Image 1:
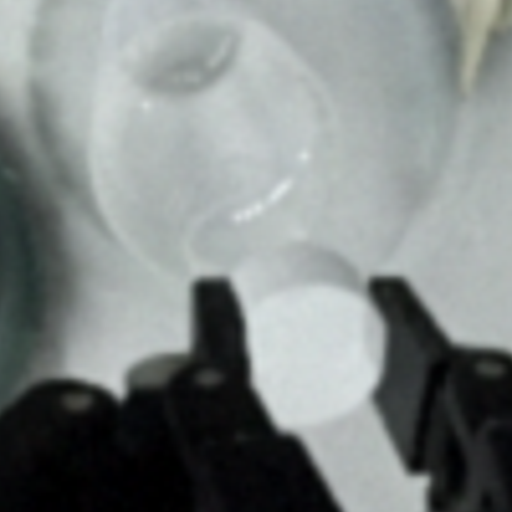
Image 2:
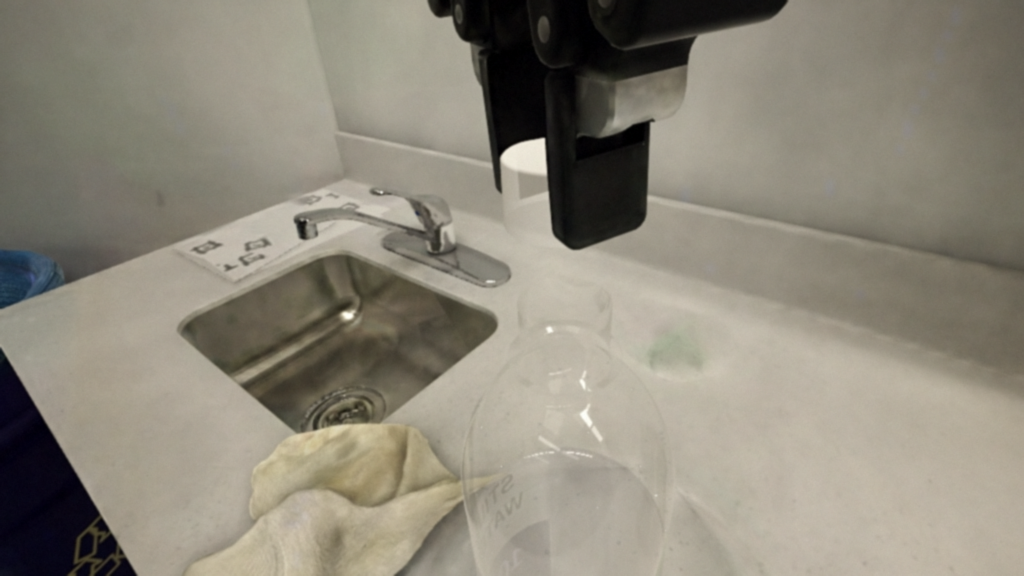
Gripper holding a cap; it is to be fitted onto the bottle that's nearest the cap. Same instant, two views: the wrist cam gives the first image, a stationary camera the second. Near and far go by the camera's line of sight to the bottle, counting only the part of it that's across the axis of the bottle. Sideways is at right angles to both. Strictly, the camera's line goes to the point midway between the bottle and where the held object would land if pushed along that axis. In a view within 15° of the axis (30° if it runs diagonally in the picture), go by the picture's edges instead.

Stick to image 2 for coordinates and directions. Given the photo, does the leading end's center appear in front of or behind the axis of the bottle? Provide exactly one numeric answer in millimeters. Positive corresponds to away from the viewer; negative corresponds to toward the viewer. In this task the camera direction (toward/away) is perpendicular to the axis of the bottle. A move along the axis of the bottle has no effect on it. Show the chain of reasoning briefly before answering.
Image 2: leading end at x=560, y=220, bottle at x=564, y=351
Image 1: leading end at x=292, y=312, bottle at x=239, y=225
Let g be the gap along the axis, d the offset away from image 2's camera, and s the offset to the right in image 2
s ≈ -0.7 mm
In image 2 it looks 33.6 mm out along the axis: 0.77 g + 0.64 d = 33.6
In image 1 it looks 4.8 mm across the axis (right is positive): 0.66 d - 0.75 s = 4.8
Solving: g = 38.3 mm, d = 6.5 mm
Answer: 6.5
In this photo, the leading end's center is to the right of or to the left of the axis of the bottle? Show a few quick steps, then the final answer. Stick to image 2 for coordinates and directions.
Leading end at x=560, y=220, bottle at x=564, y=351
Gap along the axis ≈ 38.4 mm
Pushed straight on, it lands at x=562, y=338
Its miss has a component of 2.5 px to the left
Scale that way ≈ 3.41 px/mm
Offset = 2.5 / 3.41 = 0.7 mm
Answer: left
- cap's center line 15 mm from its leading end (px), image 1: x=306, y=352
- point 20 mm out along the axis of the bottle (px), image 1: x=250, y=261
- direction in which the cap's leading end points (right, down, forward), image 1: [-0.01, -0.35, 0.94]
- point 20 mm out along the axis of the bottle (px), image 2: x=564, y=294
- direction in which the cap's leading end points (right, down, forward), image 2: [0.05, 0.85, 0.53]
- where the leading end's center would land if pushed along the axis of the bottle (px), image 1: x=264, y=235
